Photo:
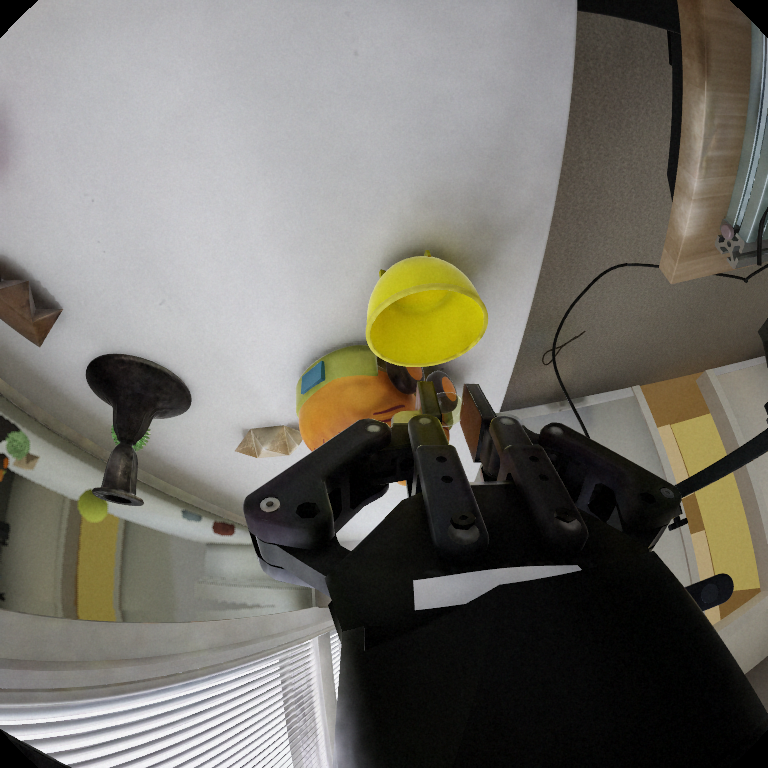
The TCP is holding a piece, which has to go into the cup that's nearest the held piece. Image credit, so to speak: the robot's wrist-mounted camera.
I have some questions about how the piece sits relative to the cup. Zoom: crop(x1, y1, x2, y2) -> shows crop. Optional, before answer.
crop(320, 220, 530, 430)
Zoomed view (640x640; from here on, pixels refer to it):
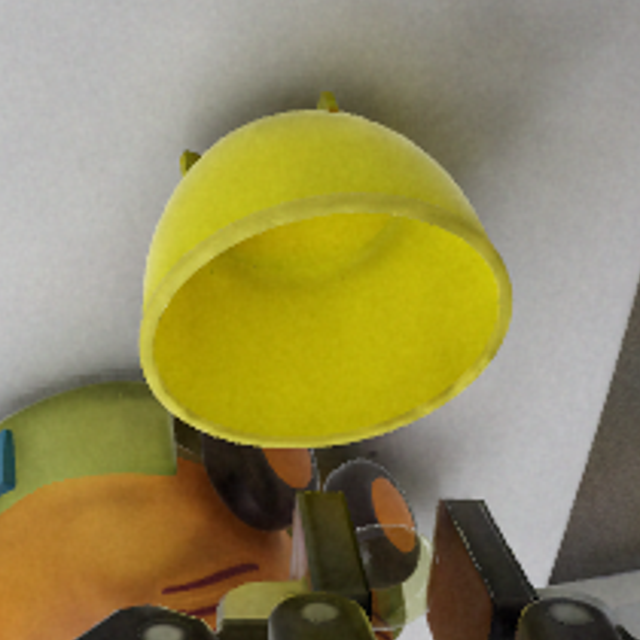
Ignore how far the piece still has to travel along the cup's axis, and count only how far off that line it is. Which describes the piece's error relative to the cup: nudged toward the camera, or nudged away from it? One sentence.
It's nudged away from the camera.
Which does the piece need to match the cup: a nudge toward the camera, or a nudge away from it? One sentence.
It needs a nudge toward the camera.
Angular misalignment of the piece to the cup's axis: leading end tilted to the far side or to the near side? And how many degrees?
27.1° to the far side
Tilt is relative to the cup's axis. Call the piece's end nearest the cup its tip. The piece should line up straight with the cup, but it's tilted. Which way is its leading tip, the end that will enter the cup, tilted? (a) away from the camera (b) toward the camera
a
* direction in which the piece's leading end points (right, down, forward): [0.01, -0.53, 0.85]
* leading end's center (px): (380, 569)
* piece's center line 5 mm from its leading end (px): (384, 587)
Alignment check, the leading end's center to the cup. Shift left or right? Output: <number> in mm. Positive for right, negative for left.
-0.3
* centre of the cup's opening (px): (330, 342)
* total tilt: 27.1°
